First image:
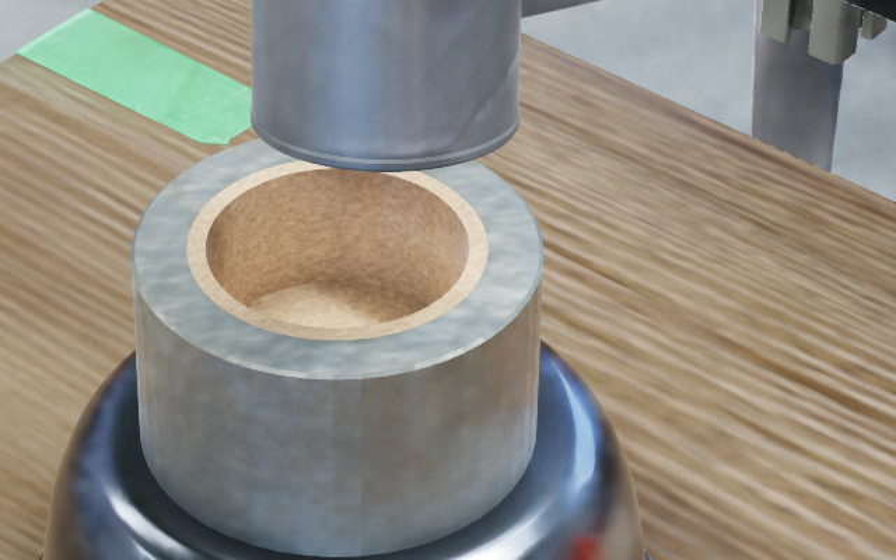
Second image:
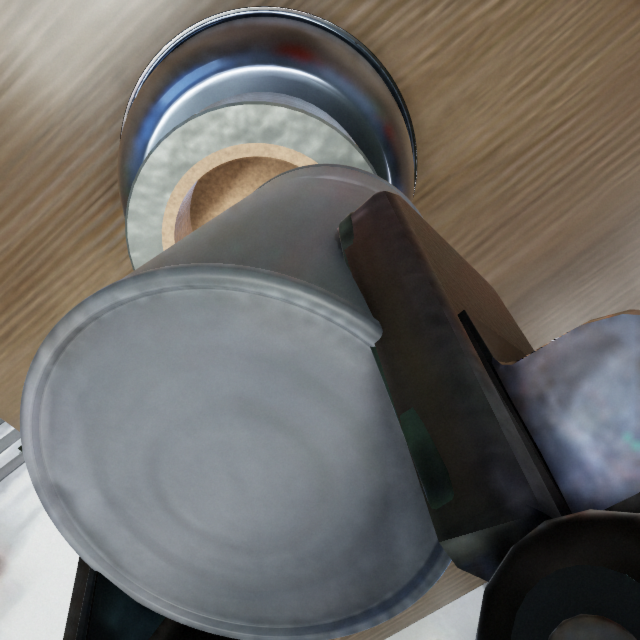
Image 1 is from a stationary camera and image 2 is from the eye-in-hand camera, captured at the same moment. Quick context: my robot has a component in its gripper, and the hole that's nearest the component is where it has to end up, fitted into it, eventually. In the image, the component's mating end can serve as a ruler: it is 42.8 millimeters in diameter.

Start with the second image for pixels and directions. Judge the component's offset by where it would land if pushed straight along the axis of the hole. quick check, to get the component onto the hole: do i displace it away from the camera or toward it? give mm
away from the camera, 5.3 mm
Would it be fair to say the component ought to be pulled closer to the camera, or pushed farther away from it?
pushed
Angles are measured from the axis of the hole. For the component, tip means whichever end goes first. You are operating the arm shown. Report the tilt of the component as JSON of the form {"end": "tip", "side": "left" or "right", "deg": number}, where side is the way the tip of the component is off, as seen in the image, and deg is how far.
{"end": "tip", "side": "right", "deg": 12}
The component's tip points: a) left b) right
b
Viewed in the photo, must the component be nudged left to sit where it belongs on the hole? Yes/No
Yes
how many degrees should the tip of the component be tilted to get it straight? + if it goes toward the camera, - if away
+2°
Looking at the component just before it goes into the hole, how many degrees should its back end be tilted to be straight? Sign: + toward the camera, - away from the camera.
-2°
